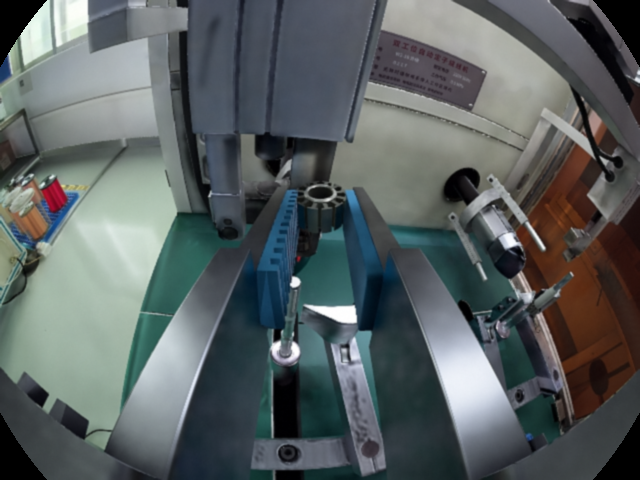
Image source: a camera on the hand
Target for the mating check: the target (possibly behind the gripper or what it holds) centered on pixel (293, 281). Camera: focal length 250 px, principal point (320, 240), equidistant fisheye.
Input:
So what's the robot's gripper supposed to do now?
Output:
Tilt the held piece's back end 9° to the right and 4° toward the viewer, pivoting on its lower end. Move the held piece 6.1 mm to the left and 1.5 mm toward the viewer. Then slide it straight on.

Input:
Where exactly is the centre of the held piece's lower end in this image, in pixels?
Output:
(320, 219)

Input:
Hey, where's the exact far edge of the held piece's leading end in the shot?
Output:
(322, 205)

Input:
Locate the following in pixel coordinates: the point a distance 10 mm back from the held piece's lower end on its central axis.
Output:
(320, 195)

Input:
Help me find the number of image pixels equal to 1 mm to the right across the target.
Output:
2.1

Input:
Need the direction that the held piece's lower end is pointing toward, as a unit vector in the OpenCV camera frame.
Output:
[0.00, 0.73, 0.68]

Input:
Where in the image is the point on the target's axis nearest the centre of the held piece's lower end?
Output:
(302, 218)

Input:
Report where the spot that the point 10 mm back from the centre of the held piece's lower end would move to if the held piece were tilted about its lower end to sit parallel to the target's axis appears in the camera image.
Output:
(324, 197)

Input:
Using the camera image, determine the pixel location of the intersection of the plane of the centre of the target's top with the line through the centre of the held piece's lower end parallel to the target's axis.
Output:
(307, 281)
